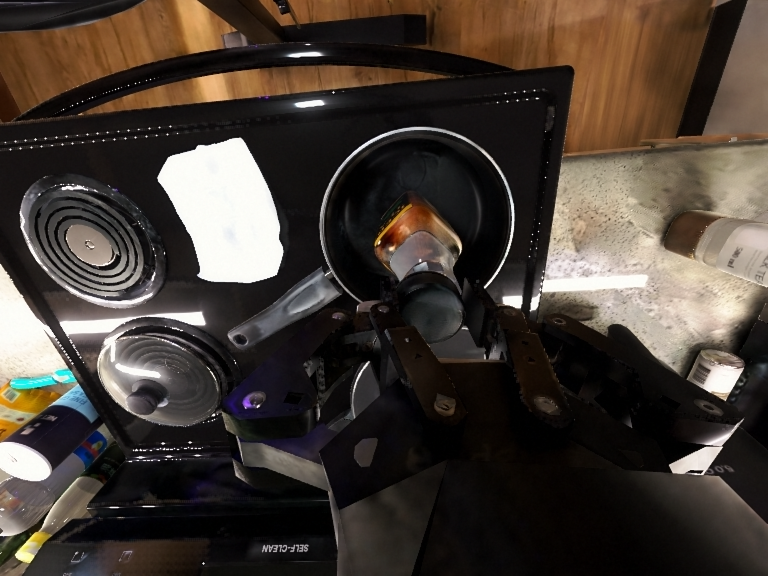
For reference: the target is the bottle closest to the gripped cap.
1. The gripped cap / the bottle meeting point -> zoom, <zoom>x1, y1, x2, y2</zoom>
<zoom>380, 230, 500, 350</zoom>
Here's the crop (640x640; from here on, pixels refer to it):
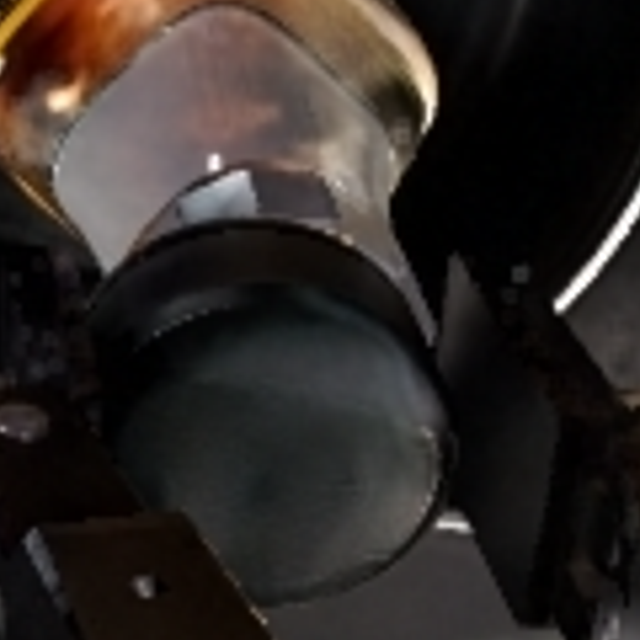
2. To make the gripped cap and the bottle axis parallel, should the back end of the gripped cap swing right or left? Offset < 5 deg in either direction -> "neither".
neither
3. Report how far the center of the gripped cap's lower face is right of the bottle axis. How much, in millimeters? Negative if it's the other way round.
-4
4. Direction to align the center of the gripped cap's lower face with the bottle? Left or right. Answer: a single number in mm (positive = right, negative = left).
4
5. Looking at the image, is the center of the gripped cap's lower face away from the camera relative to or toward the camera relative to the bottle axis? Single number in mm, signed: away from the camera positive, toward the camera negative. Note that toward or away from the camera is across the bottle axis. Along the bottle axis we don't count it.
-2
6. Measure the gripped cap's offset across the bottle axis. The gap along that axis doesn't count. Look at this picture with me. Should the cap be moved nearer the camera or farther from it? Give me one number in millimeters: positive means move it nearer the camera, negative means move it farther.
-2 mm
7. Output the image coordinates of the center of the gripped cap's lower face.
[247, 373]
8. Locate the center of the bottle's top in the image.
[281, 354]
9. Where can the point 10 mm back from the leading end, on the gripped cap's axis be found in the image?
[258, 417]
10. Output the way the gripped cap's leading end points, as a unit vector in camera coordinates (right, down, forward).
[0.01, -0.43, 0.90]
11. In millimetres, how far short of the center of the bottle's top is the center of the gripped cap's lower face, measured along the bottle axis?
6 mm
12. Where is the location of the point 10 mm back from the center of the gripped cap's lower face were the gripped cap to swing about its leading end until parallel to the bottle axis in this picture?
[257, 417]
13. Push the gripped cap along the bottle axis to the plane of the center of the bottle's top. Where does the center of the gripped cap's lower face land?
[241, 350]
